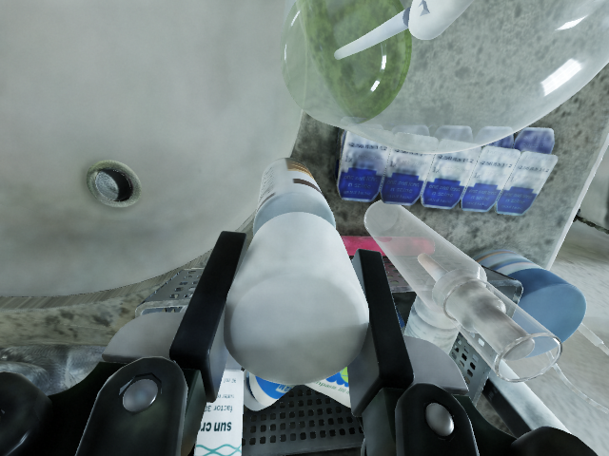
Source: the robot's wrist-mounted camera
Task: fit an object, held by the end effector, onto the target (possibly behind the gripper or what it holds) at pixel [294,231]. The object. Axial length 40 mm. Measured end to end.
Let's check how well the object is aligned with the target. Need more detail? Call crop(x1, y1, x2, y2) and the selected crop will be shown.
crop(140, 170, 420, 450)
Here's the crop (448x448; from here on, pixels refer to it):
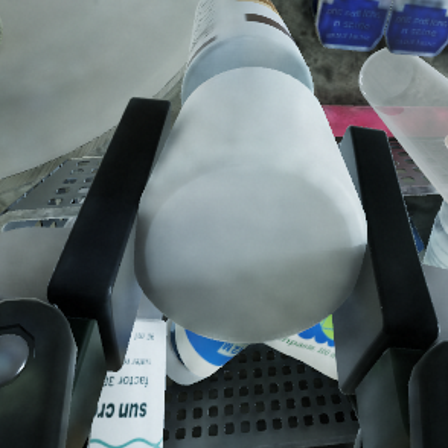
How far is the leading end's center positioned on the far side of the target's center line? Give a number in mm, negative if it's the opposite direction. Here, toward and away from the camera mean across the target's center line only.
+2.1
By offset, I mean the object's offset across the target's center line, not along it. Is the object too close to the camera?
No.
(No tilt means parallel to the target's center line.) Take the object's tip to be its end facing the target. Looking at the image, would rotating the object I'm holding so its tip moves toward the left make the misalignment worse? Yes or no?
No
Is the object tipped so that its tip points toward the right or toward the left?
Its tip points toward the right.
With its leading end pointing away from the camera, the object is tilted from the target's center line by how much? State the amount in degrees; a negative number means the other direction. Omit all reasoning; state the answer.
+7
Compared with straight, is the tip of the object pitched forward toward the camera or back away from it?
The tip is pitched back away from the camera.
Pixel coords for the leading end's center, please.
(251, 139)
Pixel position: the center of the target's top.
(248, 98)
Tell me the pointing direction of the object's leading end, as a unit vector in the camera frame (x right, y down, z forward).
[-0.02, -0.31, 0.95]
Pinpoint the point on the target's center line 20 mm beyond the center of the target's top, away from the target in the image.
(253, 137)
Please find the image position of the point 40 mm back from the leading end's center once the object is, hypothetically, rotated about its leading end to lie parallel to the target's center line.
(271, 282)
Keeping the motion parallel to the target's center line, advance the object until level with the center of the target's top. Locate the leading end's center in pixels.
(246, 106)
